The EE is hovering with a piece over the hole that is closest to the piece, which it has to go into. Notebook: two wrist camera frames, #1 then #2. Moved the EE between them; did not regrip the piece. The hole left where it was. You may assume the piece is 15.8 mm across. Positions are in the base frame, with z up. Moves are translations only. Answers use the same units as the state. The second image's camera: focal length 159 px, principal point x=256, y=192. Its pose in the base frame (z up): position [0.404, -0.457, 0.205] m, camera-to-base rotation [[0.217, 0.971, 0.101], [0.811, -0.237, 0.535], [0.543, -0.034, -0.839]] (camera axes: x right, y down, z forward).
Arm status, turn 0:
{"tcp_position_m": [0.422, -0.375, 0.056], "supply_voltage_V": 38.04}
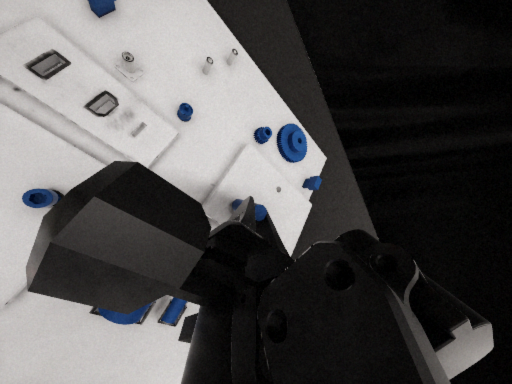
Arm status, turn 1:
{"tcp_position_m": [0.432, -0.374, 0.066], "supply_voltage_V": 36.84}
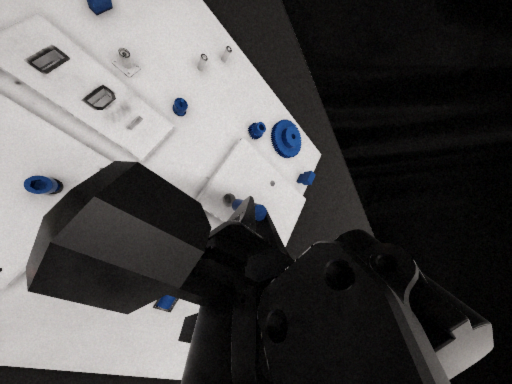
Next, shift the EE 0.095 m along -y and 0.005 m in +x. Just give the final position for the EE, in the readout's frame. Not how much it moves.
[0.437, -0.469, 0.066]
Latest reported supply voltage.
36.84 V
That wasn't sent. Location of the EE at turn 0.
[0.422, -0.375, 0.056]
